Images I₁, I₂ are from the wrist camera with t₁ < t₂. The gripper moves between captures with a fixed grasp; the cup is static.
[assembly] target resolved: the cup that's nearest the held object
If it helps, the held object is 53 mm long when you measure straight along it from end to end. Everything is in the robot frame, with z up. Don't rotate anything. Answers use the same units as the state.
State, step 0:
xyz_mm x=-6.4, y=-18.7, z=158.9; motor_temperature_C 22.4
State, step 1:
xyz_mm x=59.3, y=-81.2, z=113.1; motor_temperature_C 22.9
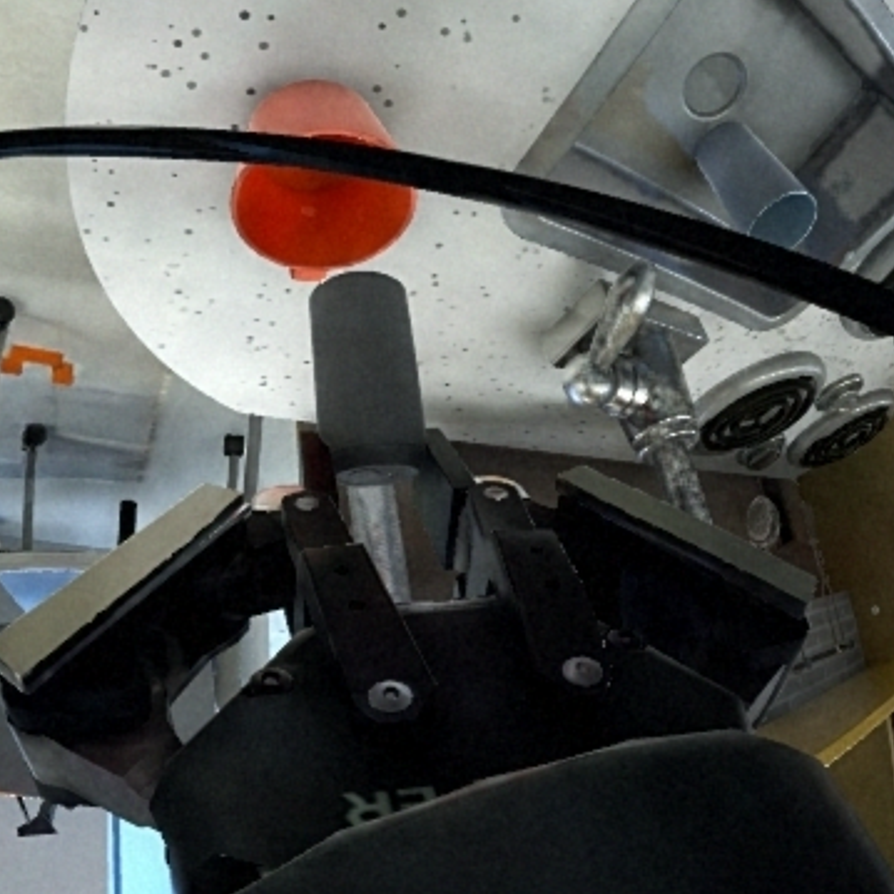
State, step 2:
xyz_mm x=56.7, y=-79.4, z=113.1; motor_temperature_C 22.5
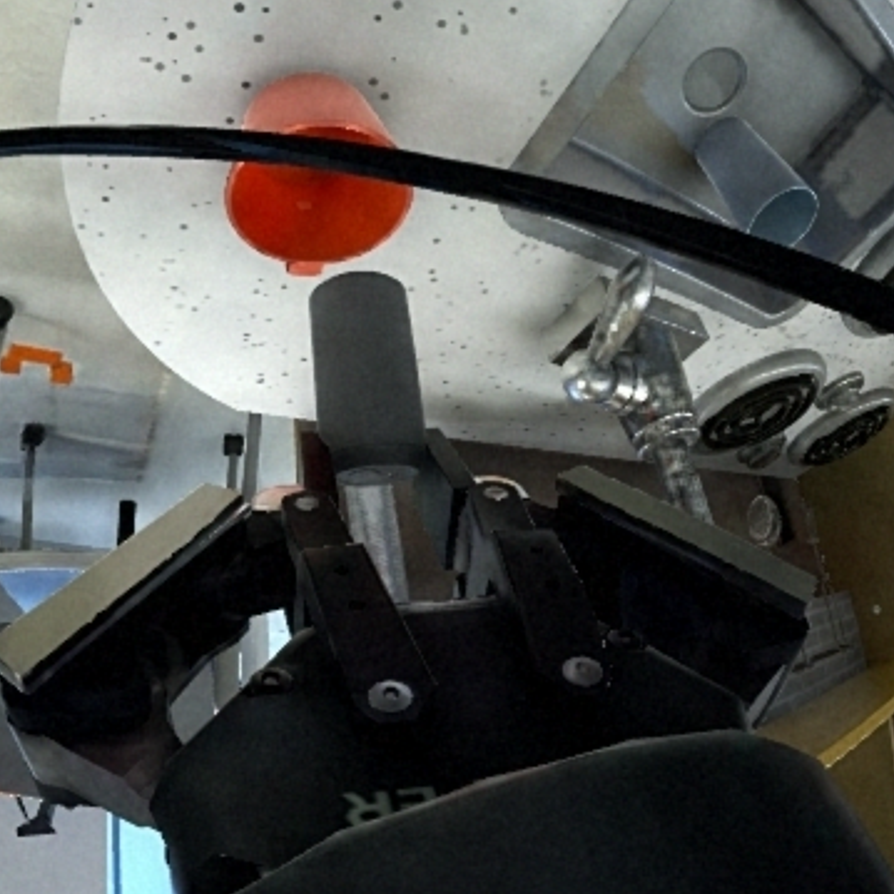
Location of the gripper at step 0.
x=-6.4, y=-18.7, z=158.9
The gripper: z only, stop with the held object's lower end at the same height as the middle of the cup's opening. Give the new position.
x=56.7, y=-79.4, z=84.2
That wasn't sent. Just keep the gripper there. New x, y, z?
x=56.7, y=-79.4, z=113.1
